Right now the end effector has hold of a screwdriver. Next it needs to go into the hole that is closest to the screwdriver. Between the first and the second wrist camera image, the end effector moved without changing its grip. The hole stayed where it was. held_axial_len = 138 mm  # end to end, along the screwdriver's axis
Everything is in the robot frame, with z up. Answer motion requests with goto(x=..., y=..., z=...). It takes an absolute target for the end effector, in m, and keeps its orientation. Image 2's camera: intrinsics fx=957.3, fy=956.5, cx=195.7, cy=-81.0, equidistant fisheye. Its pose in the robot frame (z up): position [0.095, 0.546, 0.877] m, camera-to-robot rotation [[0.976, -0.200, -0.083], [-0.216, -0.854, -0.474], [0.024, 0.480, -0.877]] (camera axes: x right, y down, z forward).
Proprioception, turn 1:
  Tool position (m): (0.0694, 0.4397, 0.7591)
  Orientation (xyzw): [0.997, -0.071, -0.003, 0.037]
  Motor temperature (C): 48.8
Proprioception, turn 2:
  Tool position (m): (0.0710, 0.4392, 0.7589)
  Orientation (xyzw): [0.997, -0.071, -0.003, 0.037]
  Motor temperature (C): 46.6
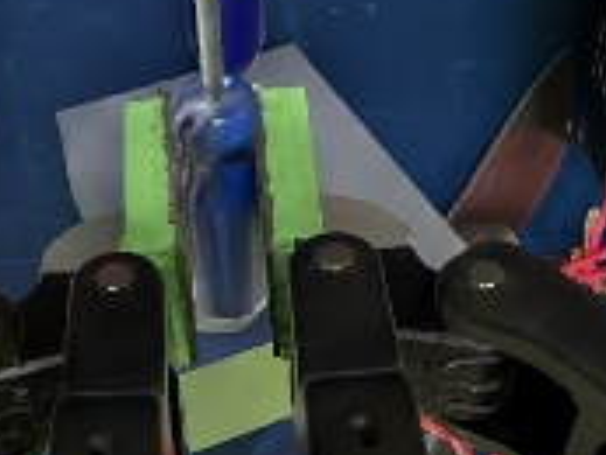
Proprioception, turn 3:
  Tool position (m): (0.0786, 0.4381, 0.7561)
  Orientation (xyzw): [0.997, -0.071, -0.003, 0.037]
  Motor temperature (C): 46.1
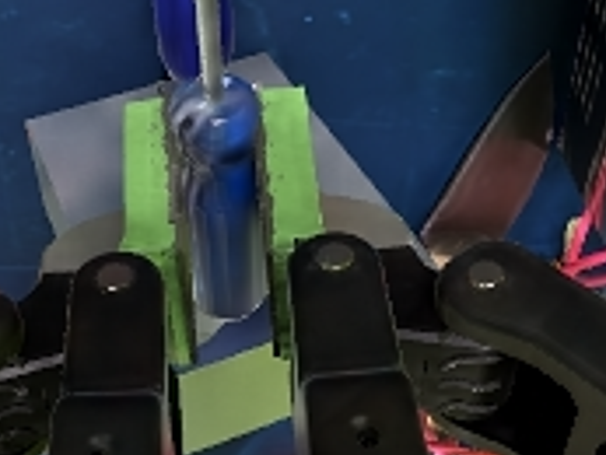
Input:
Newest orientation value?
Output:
[0.997, -0.071, -0.003, 0.037]
